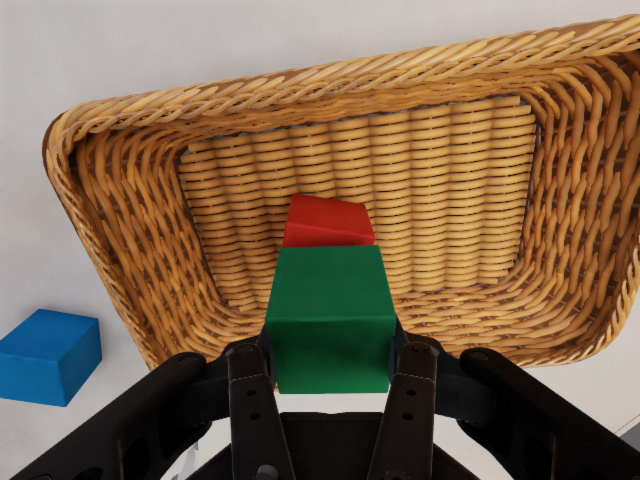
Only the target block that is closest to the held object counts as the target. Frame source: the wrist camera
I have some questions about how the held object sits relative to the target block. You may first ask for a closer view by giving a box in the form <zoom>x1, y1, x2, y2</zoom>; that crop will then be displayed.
<zoom>200, 190, 450, 440</zoom>
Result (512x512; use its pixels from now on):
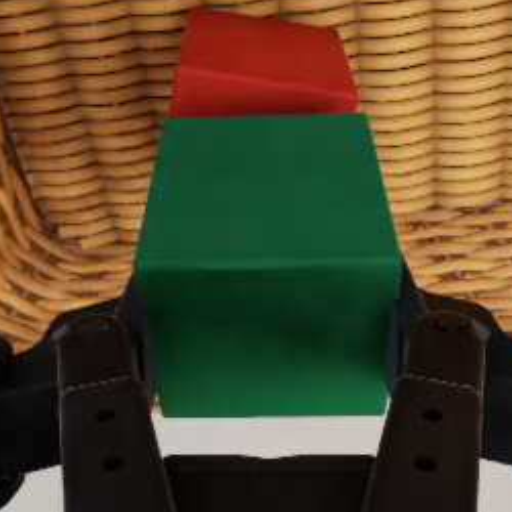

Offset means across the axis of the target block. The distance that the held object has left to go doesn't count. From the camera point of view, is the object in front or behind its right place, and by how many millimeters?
Behind, 2.4 mm

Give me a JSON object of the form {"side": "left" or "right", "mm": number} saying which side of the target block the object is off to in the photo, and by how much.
{"side": "right", "mm": 3.7}

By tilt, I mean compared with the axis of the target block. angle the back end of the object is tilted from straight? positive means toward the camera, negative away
-6°

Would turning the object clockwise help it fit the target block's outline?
Yes.

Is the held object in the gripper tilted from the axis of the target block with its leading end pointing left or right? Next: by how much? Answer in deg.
1° right
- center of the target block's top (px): [253, 160]
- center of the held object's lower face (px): [267, 189]
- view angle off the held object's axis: 40°
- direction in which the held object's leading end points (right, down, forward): [0.02, -0.54, 0.84]
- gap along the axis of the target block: 11.0 mm
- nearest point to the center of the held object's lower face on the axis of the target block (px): [253, 182]
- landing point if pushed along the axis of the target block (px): [266, 167]
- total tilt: 6°
